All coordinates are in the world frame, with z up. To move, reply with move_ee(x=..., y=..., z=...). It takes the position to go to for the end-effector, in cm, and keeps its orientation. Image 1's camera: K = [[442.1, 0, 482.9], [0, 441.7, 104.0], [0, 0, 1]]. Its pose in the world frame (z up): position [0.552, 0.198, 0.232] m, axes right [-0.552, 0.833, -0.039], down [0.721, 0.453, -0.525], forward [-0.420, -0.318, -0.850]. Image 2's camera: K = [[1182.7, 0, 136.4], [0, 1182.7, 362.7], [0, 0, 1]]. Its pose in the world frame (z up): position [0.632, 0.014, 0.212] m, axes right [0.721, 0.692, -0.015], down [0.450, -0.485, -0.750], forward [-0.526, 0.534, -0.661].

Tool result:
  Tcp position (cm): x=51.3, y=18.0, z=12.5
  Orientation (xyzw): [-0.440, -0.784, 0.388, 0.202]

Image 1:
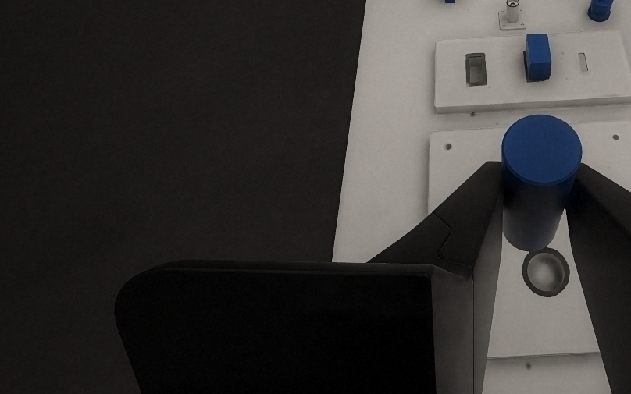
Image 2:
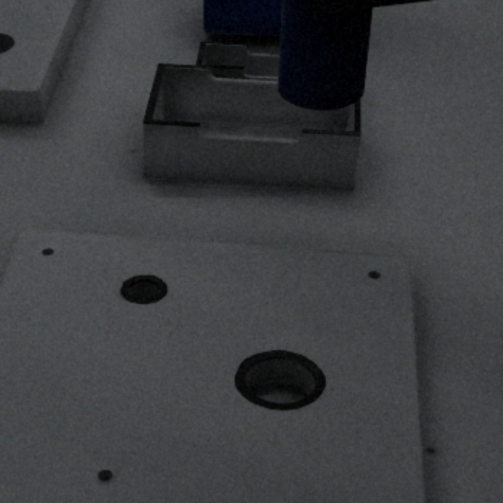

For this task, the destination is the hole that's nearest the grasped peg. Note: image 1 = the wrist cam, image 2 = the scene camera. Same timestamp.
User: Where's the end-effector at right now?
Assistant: x=51.3, y=18.0, z=12.5
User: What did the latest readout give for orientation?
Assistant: [-0.440, -0.784, 0.388, 0.202]
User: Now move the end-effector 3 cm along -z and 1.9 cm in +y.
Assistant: move_ee(x=51.3, y=19.9, z=9.5)
